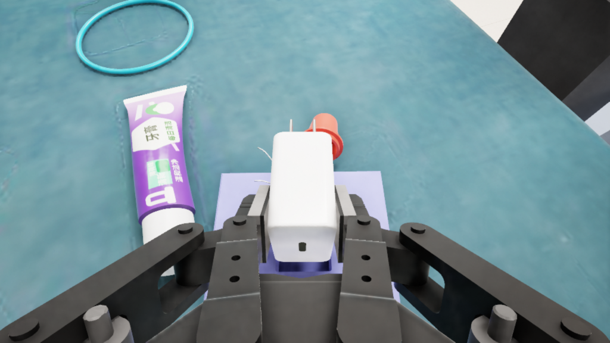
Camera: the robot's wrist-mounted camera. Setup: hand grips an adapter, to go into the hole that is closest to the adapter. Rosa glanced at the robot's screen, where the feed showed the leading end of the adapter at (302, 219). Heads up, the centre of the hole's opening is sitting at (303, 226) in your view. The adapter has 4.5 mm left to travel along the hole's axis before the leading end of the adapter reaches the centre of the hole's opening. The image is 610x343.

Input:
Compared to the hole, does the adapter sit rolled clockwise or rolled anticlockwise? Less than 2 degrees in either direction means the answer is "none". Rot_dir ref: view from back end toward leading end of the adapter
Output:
none
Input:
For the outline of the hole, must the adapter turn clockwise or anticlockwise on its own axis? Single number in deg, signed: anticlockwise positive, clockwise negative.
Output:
0.6
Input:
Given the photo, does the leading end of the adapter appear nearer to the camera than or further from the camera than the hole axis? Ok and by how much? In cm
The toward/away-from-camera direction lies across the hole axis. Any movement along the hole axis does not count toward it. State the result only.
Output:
0.27 cm further
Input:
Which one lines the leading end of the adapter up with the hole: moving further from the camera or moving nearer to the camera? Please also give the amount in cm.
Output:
0.27 cm nearer
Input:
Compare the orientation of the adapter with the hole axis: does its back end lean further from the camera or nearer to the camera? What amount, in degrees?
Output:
3.7 degrees further
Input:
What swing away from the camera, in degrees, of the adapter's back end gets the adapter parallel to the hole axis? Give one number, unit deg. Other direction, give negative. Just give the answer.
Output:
-3.7
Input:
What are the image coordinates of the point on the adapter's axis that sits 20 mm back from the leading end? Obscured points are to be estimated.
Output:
(302, 203)
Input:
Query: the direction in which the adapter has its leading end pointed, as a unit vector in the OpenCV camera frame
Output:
[0.00, 0.55, 0.84]
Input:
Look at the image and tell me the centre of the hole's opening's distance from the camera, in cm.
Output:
18.5 cm
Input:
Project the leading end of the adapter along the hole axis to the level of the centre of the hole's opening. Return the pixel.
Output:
(302, 222)
